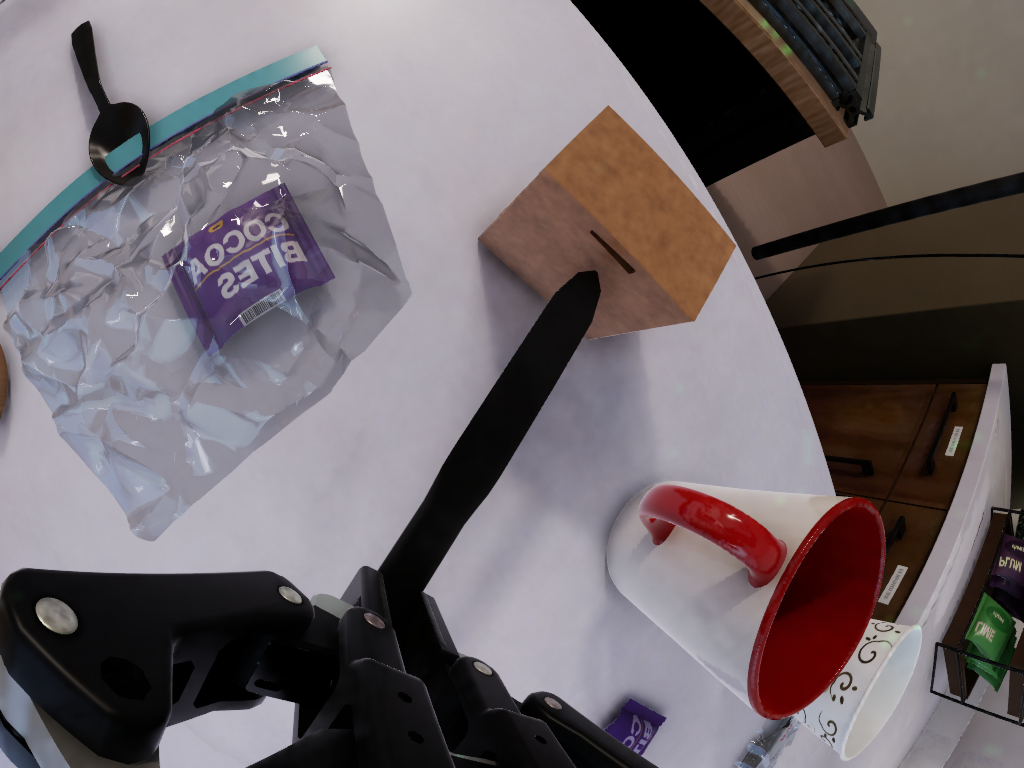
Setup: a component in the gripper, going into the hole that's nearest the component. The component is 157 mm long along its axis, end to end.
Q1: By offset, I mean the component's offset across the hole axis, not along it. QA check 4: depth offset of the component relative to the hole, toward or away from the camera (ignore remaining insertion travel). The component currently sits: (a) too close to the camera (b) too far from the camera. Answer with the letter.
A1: b
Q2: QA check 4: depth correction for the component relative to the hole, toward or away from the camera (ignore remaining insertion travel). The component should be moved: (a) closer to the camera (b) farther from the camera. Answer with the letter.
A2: a
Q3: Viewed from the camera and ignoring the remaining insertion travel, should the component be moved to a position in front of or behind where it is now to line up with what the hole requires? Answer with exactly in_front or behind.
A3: in_front
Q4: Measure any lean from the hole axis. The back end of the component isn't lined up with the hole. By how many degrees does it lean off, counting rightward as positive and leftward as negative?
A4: +3.9°
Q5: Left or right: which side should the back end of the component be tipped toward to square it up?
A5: Left
